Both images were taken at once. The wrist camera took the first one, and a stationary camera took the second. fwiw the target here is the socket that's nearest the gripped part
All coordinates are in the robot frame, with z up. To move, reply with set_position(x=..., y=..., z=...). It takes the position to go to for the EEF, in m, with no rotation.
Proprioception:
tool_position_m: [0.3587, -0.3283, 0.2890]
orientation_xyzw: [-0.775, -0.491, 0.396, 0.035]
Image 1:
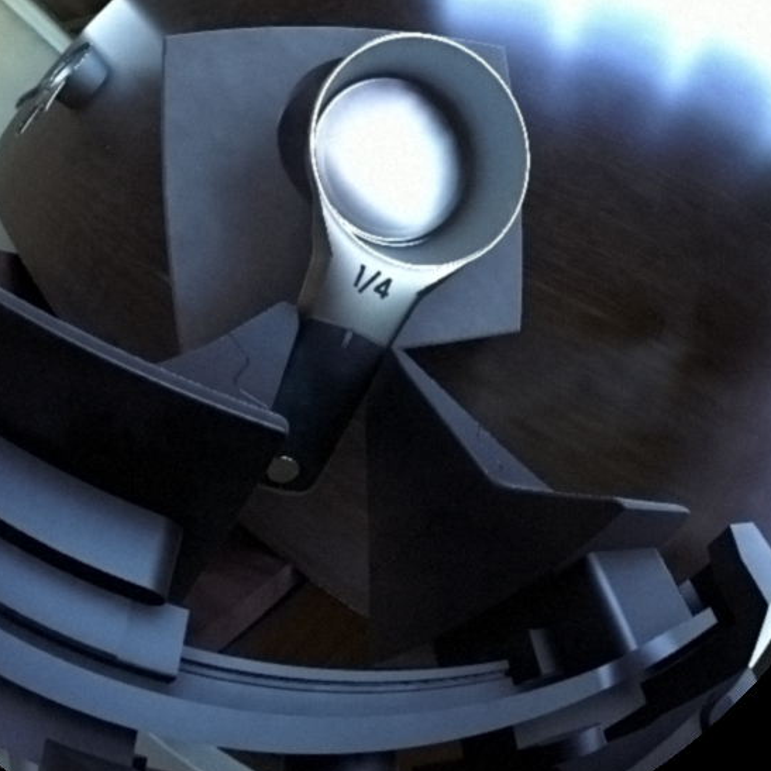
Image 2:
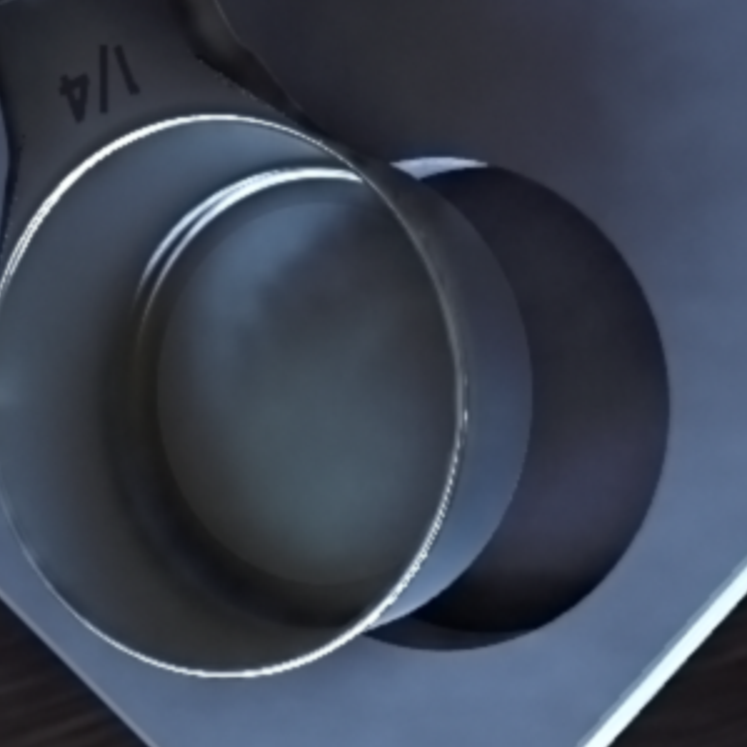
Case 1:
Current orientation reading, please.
[-0.775, -0.491, 0.396, 0.035]
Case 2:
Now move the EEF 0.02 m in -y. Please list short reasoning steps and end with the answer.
Now at [0.3587, -0.3283, 0.2890]
Move by [0.0000, -0.0200, 0.0000]
x: 0.3587 + 0.0000 = 0.3587
y: -0.3283 - 0.0200 = -0.3483
z: 0.2890 + 0.0000 = 0.2890
Final answer: set_position(x=0.3587, y=-0.3483, z=0.2890)
